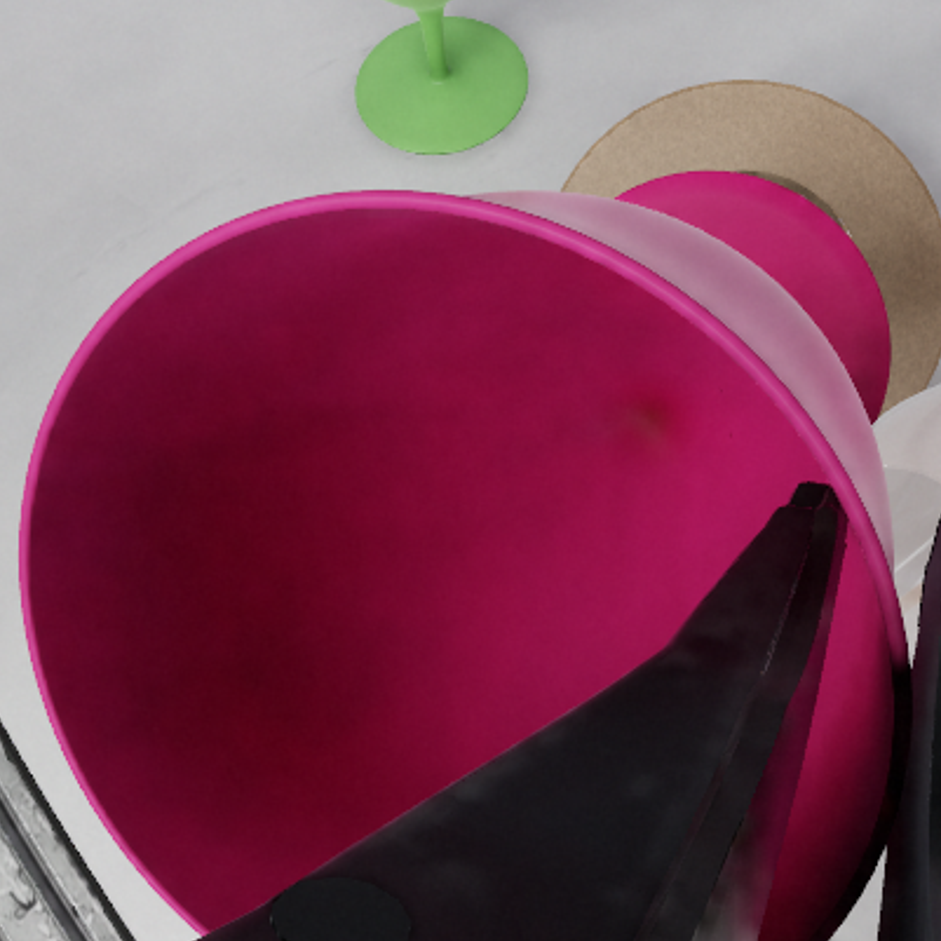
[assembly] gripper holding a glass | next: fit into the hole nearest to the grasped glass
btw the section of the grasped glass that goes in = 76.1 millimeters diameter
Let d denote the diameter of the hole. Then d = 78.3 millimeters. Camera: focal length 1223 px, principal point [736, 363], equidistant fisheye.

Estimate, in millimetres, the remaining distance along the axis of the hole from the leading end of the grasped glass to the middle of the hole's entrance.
Can't tell exactly from nearly end-on: roughly 107 to 148 mm. A side view would help.
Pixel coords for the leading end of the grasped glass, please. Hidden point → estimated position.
[710, 350]
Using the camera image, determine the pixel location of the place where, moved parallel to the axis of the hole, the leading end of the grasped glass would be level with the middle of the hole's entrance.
[737, 287]
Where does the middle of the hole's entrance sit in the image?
[743, 290]
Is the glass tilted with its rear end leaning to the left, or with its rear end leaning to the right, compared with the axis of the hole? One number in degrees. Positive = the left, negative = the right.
6
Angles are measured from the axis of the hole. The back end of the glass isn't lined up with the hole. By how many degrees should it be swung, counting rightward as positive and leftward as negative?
+6°
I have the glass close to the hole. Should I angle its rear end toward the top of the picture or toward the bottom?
Top
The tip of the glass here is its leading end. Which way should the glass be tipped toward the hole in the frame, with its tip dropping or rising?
dropping
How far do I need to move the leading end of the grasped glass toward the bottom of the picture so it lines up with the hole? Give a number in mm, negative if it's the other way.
1
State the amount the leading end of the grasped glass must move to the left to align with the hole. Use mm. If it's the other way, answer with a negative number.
-2
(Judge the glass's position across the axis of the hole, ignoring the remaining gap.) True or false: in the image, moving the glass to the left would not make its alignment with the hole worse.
False
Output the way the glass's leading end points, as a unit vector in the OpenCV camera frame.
[0.14, -0.18, 0.97]
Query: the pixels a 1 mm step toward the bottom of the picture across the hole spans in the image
3.0
